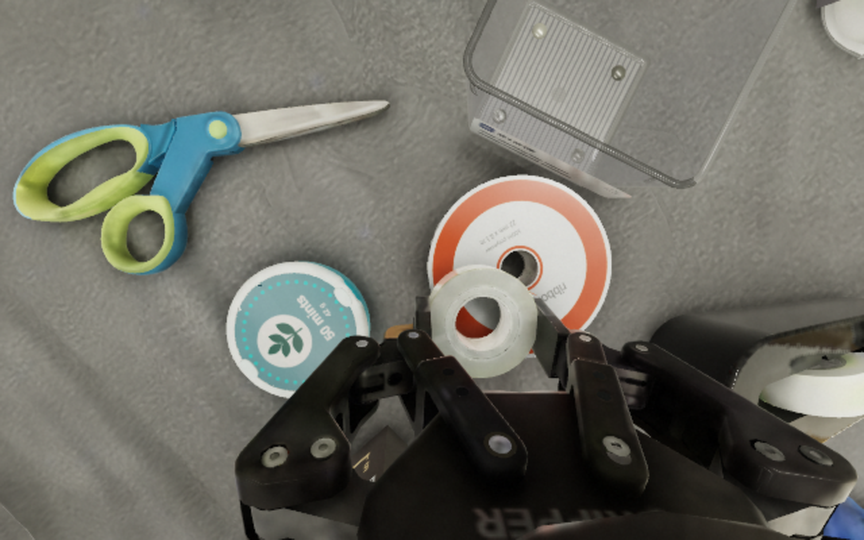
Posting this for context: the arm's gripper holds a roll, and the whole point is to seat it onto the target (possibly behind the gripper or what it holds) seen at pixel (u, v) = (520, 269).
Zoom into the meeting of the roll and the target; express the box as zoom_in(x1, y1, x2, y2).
zoom_in(280, 40, 740, 500)
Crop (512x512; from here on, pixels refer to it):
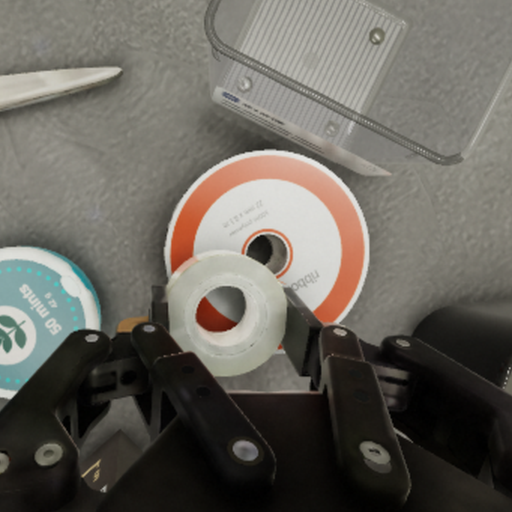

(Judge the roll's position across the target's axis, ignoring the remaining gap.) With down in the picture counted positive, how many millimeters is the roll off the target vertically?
22.6 mm

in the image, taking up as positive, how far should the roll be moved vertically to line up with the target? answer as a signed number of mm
+22.6 mm

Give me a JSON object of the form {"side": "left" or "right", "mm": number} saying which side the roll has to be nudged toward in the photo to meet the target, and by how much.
{"side": "right", "mm": 22.7}

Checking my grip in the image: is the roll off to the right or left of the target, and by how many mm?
Left, 22.7 mm

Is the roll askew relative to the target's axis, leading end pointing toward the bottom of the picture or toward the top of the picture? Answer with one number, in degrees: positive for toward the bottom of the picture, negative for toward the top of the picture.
-1
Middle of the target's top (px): (267, 255)
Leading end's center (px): (222, 303)
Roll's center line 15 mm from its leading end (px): (228, 312)
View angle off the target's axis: 17°
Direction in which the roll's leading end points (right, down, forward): [-0.04, -0.11, 0.99]
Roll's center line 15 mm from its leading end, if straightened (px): (228, 311)
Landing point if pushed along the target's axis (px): (220, 301)
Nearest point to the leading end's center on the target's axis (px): (270, 256)
